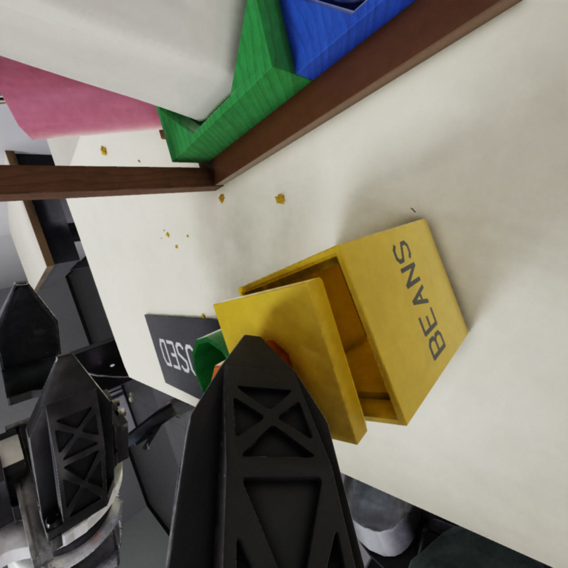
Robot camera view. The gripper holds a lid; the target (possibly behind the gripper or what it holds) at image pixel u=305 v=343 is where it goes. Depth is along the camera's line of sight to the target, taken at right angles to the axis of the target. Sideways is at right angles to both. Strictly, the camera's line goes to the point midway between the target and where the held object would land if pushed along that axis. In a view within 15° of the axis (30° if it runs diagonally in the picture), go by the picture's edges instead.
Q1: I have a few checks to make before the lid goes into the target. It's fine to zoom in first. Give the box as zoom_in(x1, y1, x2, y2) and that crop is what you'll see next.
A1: zoom_in(160, 220, 450, 510)
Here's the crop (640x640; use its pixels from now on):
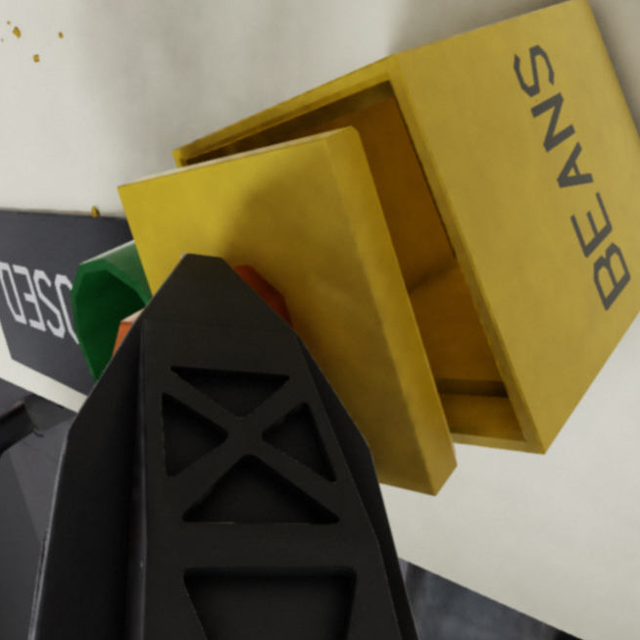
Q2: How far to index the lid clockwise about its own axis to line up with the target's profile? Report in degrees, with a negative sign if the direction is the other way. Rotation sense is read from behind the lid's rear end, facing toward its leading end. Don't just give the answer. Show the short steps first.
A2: Across its leading end, its midline runs from (240, 153) to (329, 431)
Matched to the target, that would run from (232, 155) to (338, 433)
So it's rolled about 5° clockwise
=> -5
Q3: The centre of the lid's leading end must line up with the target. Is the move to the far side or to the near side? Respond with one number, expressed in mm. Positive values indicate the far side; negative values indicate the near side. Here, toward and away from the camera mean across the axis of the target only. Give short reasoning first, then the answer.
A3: Leading end at (285, 294), target at (320, 273)
Gap along the axis ≈ 3.7 mm
Pushed straight in, it lands at (301, 284)
Its miss has a component of 21.9 px to the far side
Scale that way ≈ 4.22 px/mm
Offset = 21.9 / 4.22 = 5.2 mm
=> -5.2
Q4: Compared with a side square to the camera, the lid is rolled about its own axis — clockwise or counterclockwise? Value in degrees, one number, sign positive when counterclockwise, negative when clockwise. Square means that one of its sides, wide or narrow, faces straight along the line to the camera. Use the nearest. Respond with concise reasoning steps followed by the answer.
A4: Across its leading end, its midline runs from (240, 153) to (329, 431)
Square to the camera, that would run from (208, 172) to (371, 429)
So it's rolled about 22° clockwise
=> -22
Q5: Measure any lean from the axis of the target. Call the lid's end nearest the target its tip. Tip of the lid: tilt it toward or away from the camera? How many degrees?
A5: Toward, 3°
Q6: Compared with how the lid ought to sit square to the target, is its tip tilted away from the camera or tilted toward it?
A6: Away from the camera
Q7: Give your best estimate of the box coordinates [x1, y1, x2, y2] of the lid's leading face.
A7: [154, 123, 462, 456]
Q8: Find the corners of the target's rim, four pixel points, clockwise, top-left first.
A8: (180, 159), (386, 74), (523, 438), (275, 410)
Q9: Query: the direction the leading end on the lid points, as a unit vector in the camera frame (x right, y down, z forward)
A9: [0.65, -0.25, 0.72]
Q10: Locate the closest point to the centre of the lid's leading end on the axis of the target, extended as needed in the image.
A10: (304, 283)
